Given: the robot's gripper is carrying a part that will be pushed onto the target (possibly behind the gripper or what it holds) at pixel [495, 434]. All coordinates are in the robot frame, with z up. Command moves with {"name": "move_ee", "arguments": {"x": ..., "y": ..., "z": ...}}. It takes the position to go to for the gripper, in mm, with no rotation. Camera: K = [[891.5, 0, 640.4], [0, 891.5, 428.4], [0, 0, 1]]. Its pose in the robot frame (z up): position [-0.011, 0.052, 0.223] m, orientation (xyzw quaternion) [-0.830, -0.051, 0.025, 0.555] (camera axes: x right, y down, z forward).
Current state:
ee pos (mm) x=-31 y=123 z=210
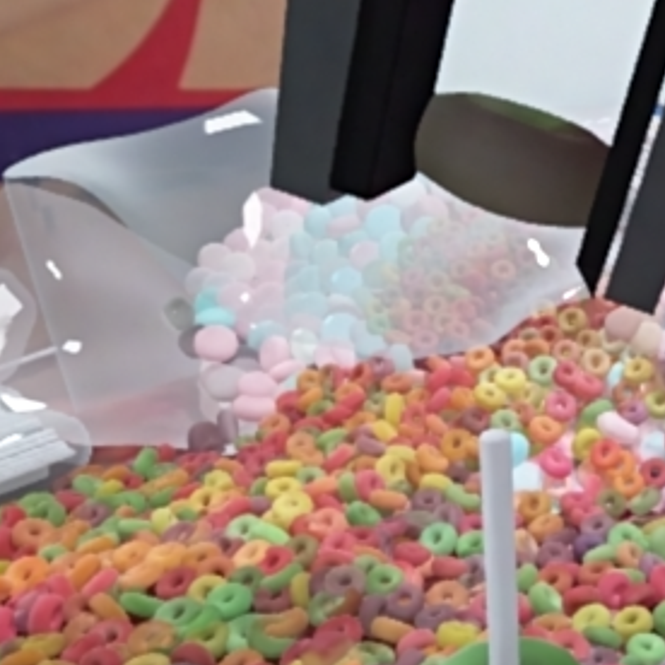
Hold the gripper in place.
{"name": "move_ee", "arguments": {"x": -31, "y": 123, "z": 210}}

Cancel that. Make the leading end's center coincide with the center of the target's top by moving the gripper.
{"name": "move_ee", "arguments": {"x": -33, "y": 123, "z": 188}}
